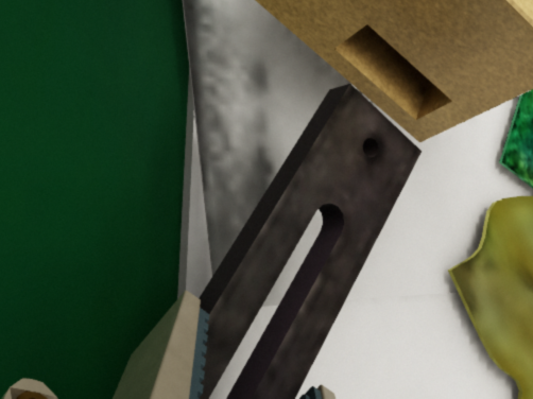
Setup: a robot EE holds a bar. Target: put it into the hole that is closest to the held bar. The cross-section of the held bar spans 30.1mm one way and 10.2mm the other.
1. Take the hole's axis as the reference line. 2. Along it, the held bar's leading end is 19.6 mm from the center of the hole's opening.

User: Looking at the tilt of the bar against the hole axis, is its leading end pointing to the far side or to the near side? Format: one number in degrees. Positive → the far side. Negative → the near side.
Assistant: -13
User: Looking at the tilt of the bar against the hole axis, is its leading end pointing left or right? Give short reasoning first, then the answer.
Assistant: Leading end at (375, 120)
50 mm back along its center line: (288, 274)
If it were straight, that would be at (314, 270)
The difference has a component of 23.8 px left
At about 4.15 px/mm, that's 23.8 / 4.15 = 5.7 mm
Its tail end leans asin(5.7 / 50) = 7° that way, so its leading end points right
Answer: right
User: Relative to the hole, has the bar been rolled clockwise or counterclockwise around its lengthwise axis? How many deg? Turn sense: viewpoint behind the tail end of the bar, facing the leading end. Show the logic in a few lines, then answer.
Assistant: Across its leading end, its midline runs from (339, 86) to (410, 152)
Matched to the hole, that would run from (337, 87) to (412, 152)
So it's rolled about 5° clockwise
Answer: clockwise, 5 degrees
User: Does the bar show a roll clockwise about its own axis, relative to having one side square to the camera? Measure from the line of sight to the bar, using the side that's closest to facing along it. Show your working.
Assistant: Across its leading end, its midline runs from (339, 86) to (410, 152)
Square to the camera, that would run from (329, 94) to (422, 146)
So it's rolled about 28° clockwise
Answer: yes
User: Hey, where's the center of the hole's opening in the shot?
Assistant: (392, 74)
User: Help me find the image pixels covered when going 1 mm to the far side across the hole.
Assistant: 2.3
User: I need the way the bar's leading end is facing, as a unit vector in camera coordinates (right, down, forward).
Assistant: [0.49, -0.75, 0.43]
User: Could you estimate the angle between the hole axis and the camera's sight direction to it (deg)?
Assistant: 45 degrees
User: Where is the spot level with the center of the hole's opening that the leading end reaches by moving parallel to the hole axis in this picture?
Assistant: (394, 75)
